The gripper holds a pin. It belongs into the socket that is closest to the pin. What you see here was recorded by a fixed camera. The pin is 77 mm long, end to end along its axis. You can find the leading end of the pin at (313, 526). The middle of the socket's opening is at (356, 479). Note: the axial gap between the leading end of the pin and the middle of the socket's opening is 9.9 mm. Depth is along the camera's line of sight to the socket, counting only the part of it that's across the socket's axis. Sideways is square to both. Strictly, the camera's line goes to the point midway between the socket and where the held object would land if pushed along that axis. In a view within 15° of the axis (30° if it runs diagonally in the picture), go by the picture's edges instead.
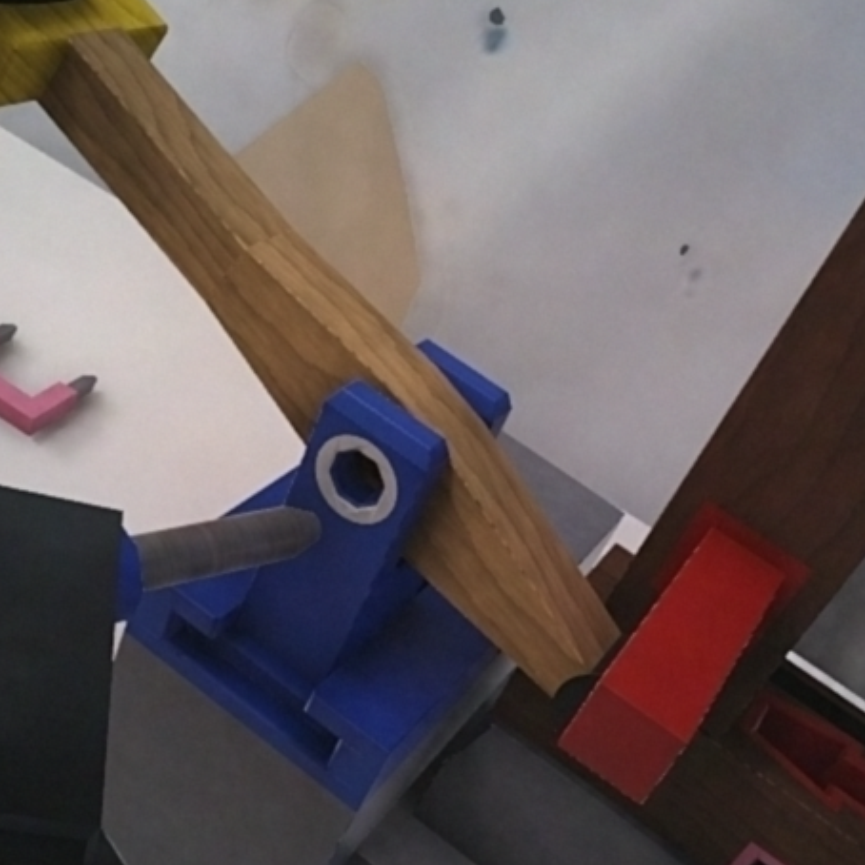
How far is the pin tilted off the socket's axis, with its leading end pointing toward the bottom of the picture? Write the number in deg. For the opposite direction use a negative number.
+19
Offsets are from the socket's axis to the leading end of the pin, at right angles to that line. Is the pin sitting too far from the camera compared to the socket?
Yes
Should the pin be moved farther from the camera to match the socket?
No
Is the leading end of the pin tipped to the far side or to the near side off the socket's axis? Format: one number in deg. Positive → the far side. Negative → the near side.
-8
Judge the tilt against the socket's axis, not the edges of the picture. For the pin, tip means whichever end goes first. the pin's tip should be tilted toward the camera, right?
no
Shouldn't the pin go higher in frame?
Yes
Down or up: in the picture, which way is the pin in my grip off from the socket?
down
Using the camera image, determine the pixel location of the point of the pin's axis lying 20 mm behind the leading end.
(203, 549)
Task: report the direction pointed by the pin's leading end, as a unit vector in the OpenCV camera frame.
[0.75, -0.15, 0.64]
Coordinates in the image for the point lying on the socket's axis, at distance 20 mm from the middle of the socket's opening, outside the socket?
(283, 531)
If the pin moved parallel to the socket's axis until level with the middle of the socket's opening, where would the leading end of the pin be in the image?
(347, 501)
